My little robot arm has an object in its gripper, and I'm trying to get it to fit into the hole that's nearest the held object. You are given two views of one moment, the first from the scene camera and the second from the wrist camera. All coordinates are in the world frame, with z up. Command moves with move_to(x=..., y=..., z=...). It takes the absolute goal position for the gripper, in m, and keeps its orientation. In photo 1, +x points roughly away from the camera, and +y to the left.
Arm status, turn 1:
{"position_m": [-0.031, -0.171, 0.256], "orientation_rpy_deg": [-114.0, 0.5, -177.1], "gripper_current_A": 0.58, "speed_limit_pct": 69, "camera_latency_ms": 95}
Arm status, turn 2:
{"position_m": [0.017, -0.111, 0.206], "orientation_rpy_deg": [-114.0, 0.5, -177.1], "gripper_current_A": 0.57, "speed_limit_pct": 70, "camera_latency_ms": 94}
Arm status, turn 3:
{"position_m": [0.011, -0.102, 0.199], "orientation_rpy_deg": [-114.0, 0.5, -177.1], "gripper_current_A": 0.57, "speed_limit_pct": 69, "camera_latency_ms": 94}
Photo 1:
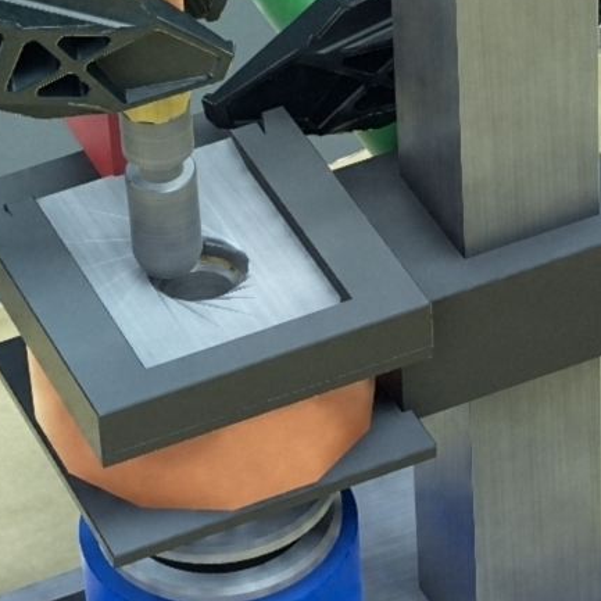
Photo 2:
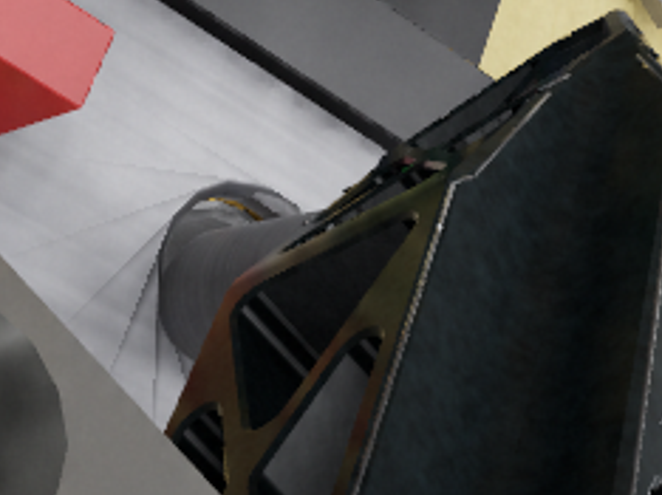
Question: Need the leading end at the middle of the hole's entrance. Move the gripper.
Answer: move_to(x=0.009, y=-0.107, z=0.198)
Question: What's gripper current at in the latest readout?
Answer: 0.57 A
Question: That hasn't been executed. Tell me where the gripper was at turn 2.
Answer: [0.017, -0.111, 0.206]
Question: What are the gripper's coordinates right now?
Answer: [0.011, -0.102, 0.199]
